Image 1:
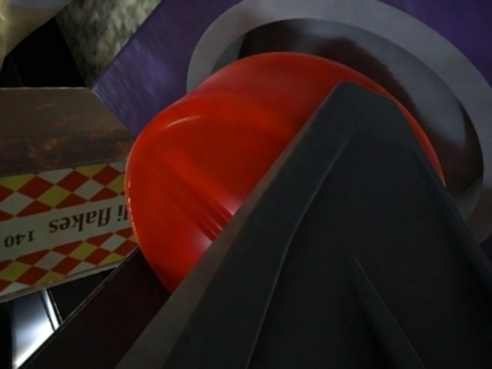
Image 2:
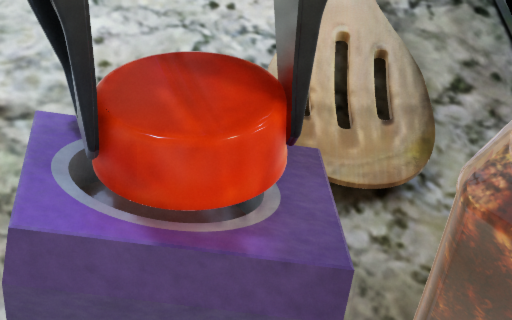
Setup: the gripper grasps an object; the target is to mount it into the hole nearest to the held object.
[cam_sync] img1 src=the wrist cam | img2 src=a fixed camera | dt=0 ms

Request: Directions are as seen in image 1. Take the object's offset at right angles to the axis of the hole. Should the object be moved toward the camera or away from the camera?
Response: toward the camera
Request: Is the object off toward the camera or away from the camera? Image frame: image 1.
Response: away from the camera
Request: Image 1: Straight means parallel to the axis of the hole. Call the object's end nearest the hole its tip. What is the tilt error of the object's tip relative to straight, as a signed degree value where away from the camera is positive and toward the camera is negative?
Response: +12°
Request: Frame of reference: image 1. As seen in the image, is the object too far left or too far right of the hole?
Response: Too far left
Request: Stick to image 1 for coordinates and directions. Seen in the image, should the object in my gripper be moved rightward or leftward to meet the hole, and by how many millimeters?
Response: Rightward, 1 mm
